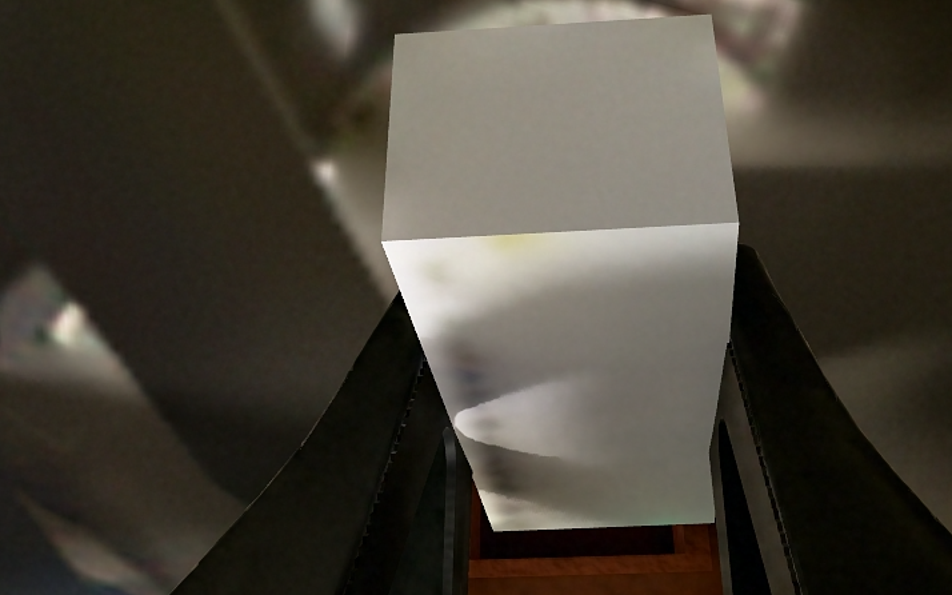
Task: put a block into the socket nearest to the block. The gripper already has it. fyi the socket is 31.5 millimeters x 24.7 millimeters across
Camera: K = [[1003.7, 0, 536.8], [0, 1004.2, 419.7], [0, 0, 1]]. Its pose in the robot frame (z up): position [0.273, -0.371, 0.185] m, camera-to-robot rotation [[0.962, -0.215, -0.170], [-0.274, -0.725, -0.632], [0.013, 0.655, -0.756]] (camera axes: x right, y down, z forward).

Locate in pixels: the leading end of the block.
x=599, y=448
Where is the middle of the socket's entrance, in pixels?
x=574, y=482
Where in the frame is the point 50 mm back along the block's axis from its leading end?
x=595, y=233
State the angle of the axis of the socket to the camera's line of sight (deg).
28.5 degrees
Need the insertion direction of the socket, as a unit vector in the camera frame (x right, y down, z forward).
[0.04, 0.53, 0.85]
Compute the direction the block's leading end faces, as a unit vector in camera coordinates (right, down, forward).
[0.06, 0.45, 0.89]
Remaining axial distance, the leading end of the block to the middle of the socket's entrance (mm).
10.7 mm
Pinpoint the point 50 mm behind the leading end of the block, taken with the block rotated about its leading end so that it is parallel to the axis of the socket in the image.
x=603, y=196
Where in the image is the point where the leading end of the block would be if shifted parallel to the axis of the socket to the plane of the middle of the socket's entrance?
x=598, y=483
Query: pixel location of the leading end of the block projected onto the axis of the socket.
x=573, y=446
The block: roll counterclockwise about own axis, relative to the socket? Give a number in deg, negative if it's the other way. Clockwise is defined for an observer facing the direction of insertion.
0.0
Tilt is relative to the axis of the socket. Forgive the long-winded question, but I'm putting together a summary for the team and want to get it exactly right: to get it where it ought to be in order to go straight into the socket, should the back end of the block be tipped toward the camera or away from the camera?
Away
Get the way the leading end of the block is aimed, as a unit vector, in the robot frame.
[-0.19, -0.91, -0.38]
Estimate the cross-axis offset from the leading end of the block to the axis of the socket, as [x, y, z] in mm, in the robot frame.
[-3.5, 0.9, -0.4]
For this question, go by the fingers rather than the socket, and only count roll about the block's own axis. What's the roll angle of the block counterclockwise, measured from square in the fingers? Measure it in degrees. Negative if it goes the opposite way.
+0.8
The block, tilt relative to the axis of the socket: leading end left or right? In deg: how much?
right, 1.0 degrees
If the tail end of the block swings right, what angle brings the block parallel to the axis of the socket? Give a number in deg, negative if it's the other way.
+1.0
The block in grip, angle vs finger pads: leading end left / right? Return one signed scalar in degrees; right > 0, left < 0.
-2.4
